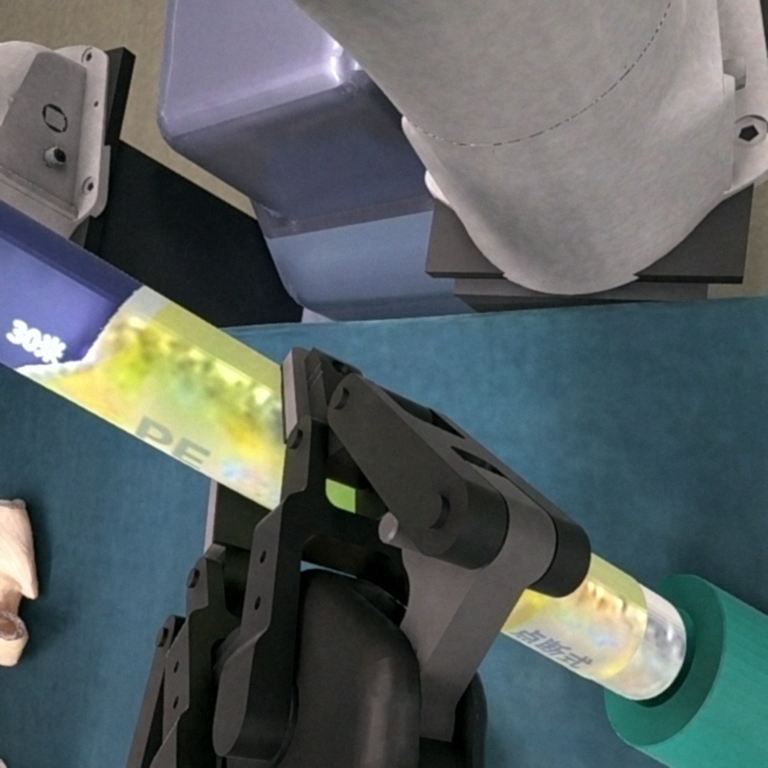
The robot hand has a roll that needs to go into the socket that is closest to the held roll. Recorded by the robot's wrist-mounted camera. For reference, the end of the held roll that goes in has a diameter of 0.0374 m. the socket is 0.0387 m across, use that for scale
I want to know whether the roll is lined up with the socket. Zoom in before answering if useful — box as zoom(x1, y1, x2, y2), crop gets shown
zoom(388, 388, 768, 768)
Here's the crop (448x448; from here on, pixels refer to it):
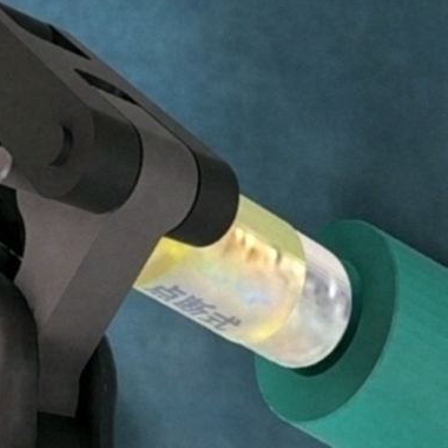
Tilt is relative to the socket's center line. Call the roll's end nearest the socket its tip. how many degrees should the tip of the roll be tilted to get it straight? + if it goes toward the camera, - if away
+12°
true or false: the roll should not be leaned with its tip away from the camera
true
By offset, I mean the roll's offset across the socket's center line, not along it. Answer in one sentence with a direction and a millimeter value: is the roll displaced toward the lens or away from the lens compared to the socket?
It is displaced 15.1 mm toward the lens.
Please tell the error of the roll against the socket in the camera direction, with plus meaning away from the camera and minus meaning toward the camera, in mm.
-15.1 mm
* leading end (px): [304, 306]
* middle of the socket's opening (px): [318, 314]
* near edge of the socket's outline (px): [354, 335]
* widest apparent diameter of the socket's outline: 124 px
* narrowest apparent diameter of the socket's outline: 76 px
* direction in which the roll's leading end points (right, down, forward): [0.83, 0.51, 0.23]
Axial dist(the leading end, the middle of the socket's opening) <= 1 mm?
no
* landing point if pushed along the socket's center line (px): [345, 330]
